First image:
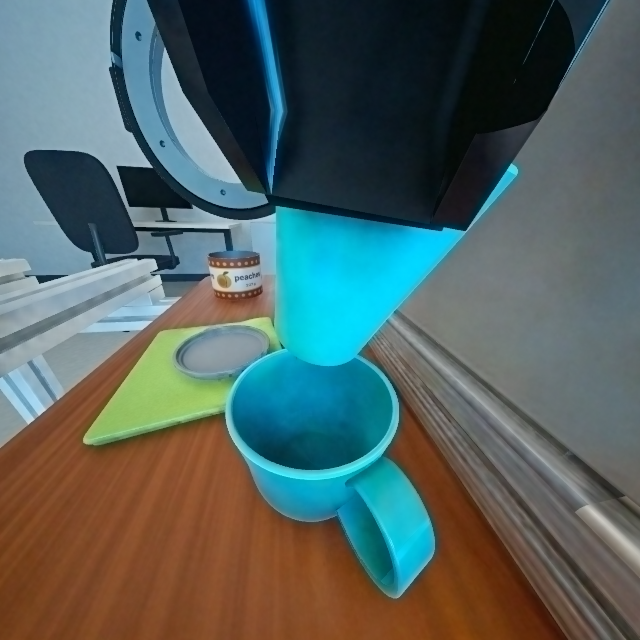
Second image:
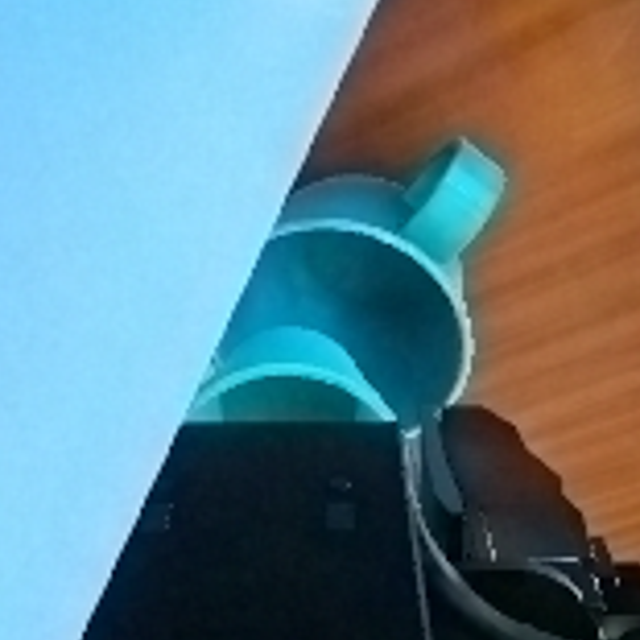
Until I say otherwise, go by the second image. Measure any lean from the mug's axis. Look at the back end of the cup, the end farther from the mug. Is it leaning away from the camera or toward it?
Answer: Toward it

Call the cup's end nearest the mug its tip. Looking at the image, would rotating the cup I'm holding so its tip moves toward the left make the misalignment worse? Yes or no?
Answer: Yes

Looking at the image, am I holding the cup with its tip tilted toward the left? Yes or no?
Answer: Yes

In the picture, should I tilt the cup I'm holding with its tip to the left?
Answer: No

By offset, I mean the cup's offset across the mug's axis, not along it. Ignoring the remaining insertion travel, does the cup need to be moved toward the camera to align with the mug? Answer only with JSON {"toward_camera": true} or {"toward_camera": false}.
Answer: {"toward_camera": true}

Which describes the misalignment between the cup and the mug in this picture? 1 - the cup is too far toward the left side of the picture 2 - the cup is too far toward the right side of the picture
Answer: 1

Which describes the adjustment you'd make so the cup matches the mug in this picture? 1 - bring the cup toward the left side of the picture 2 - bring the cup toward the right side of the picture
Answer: 2

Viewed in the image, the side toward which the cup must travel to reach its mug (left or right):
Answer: Right
